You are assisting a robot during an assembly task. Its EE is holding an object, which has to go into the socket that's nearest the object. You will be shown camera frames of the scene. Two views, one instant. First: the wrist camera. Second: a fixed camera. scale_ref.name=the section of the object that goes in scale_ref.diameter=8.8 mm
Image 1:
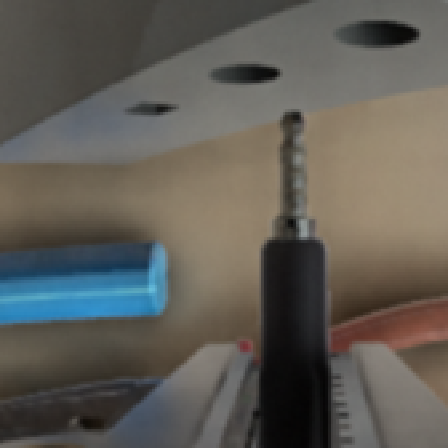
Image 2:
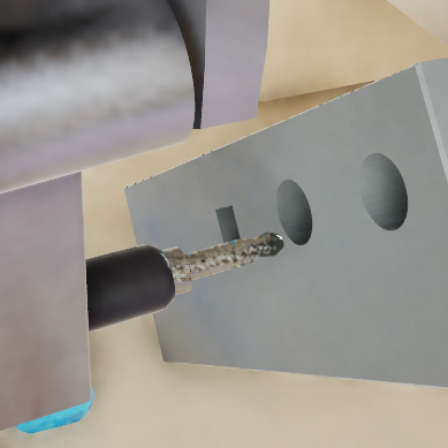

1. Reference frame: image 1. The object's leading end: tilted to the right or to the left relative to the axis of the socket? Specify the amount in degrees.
0°
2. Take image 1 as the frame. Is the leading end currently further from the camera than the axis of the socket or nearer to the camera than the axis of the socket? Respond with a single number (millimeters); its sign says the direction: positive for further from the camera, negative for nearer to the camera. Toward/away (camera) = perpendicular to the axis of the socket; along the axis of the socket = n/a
-1.8
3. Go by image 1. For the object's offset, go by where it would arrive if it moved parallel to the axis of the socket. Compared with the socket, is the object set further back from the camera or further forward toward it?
Further forward
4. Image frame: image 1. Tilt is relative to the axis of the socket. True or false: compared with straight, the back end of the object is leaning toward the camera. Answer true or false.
false
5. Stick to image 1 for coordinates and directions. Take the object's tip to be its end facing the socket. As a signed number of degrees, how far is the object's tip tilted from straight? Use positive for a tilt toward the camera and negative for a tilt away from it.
+4°
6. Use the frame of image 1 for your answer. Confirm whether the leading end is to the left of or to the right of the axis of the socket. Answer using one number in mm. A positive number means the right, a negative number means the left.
6.1
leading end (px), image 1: [292, 110]
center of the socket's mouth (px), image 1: [244, 74]
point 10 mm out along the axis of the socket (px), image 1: [245, 145]
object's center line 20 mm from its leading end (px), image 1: [293, 260]
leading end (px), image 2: [281, 240]
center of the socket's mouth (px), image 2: [293, 212]
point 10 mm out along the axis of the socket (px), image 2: [230, 226]
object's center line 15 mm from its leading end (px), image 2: [178, 269]
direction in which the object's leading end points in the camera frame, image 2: [0.95, -0.22, 0.23]
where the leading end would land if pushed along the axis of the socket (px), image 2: [318, 232]
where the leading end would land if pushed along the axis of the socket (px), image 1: [292, 69]
